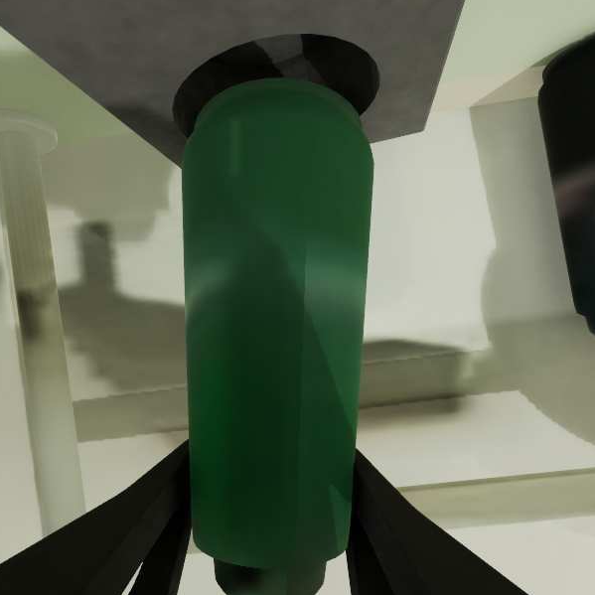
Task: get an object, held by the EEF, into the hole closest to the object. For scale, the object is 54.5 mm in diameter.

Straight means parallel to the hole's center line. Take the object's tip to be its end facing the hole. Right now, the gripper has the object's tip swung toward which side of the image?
Right

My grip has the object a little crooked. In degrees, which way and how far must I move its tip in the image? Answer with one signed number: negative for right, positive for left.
8°

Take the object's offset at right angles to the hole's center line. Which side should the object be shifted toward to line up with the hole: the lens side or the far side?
the lens side

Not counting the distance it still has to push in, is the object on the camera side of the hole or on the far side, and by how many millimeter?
On the far side, 8 mm.

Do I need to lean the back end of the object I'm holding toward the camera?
No.

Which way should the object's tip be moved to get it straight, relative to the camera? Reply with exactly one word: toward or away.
toward
